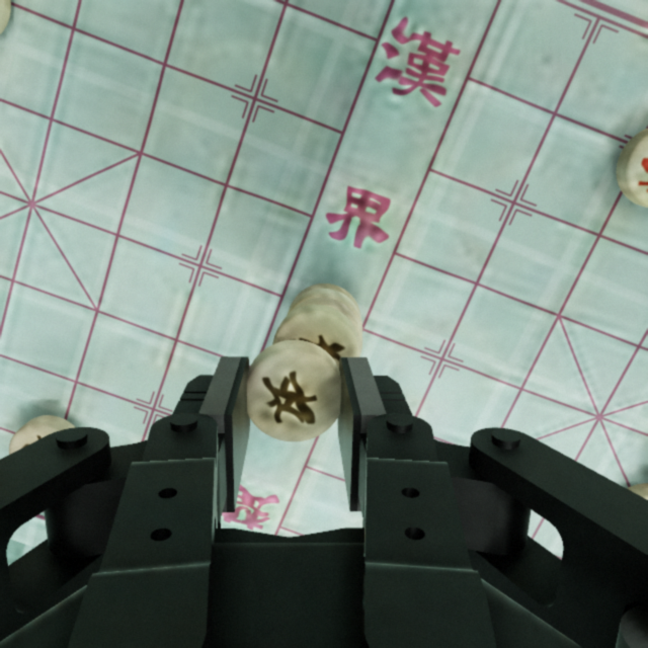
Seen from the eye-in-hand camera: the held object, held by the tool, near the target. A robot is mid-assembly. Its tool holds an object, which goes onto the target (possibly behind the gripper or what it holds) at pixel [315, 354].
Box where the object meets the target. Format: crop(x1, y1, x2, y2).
crop(160, 250, 390, 480)
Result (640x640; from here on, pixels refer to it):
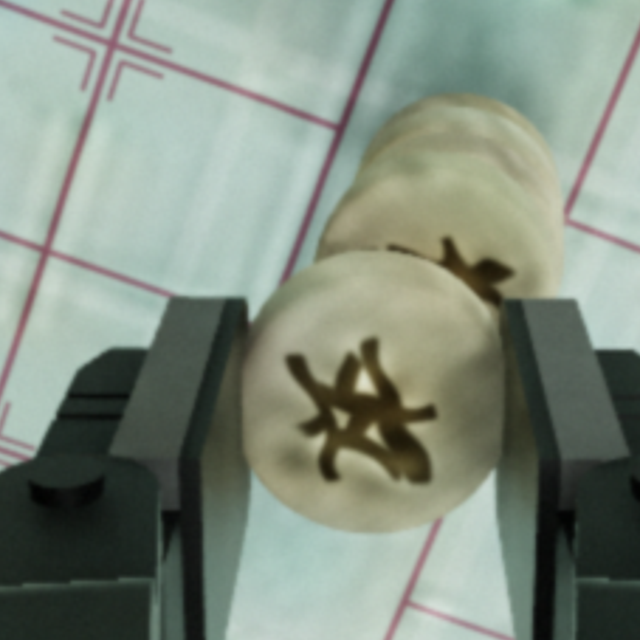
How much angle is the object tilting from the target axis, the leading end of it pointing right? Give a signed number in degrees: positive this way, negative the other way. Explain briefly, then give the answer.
Leading end at (373, 370)
10 mm back along its center line: (373, 414)
If it were straight, that would be at (362, 412)
The difference has a component of 10.7 px right
At about 11.27 px/mm, that's 10.7 / 11.27 = 0.9 mm
Its back end leans asin(0.9 / 10) = 5° that way, so its leading end points left
Final answer: -5
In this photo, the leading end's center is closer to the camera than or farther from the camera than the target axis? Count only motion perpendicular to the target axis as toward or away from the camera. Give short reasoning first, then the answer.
Leading end at (373, 370), target at (431, 291)
Gap along the axis ≈ 13.9 mm
Pushed straight on, it lands at (387, 320)
Its miss has a component of 38.4 px farther from the camera
Scale that way ≈ 9.23 px/mm
Offset = 38.4 / 9.23 = 4.2 mm
Final answer: farther
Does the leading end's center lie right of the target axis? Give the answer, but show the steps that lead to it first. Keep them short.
Leading end at (373, 370), target at (431, 291)
Gap along the axis ≈ 13.9 mm
Pushed straight on, it lands at (387, 320)
Its miss has a component of 36.8 px left
Scale that way ≈ 9.8 px/mm
Offset = 36.8 / 9.8 = 3.8 mm
Final answer: no
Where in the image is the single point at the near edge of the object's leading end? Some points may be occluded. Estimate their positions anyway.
(402, 248)
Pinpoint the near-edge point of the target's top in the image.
(459, 175)
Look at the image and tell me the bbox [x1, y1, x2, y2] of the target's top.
[310, 172, 553, 403]
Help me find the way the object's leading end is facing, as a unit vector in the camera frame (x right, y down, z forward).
[-0.04, -0.30, 0.95]
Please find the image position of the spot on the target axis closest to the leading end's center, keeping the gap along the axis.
(422, 339)
